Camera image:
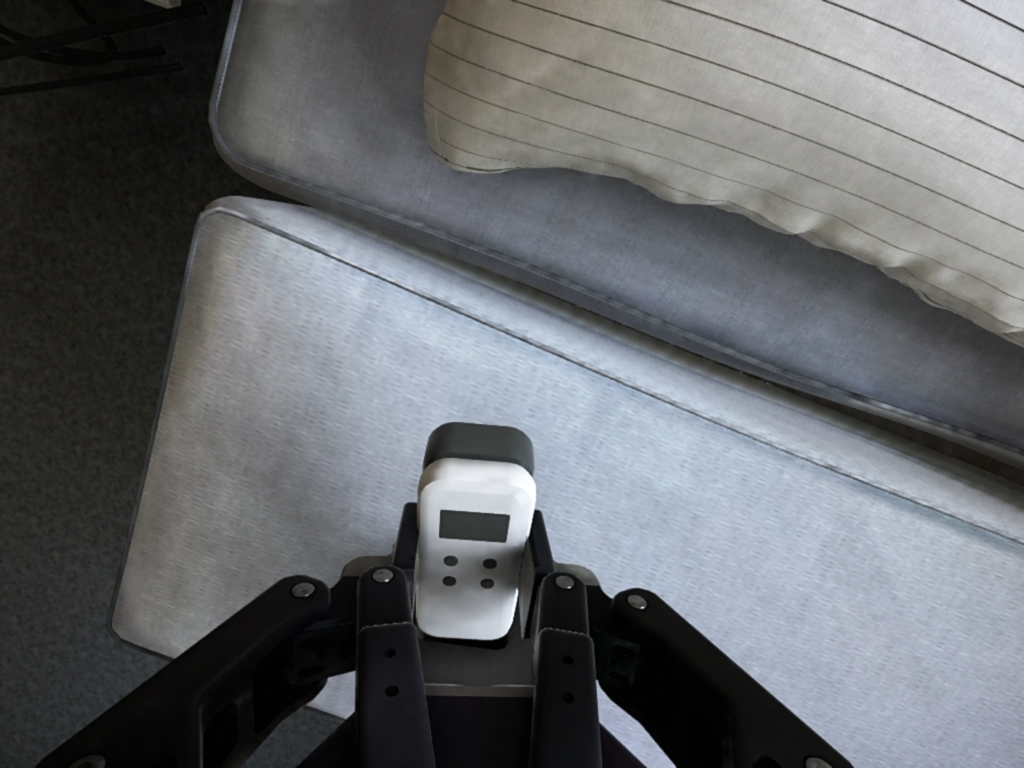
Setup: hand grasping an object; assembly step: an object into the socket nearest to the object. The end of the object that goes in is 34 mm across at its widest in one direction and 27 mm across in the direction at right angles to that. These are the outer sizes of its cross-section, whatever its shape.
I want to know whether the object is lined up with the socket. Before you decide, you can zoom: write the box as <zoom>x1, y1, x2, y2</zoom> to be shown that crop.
<zoom>230, 310, 650, 730</zoom>
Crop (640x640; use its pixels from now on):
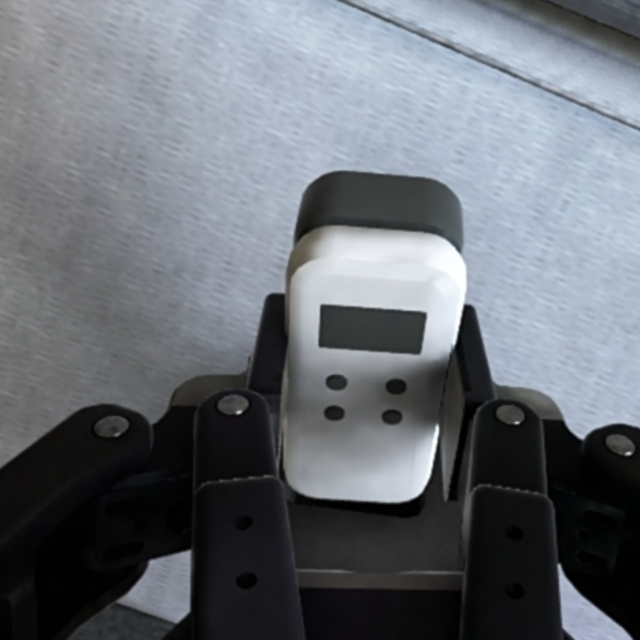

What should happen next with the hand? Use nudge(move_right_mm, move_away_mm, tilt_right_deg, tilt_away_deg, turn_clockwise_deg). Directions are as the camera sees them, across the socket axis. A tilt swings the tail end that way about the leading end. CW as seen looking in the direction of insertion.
nudge(0.5, 3.1, 0, 6, 4)

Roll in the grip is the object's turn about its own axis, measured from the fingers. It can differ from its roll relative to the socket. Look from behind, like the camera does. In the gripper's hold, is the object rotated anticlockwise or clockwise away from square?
It's rotated clockwise by 2.6 degrees.
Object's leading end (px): [358, 454]
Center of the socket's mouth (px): [359, 461]
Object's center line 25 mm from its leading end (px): [364, 390]
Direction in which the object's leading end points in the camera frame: [-0.11, 0.82, 0.55]
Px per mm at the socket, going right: 3.9
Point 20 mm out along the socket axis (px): [364, 405]
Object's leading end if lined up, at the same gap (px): [361, 444]
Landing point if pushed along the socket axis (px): [356, 471]
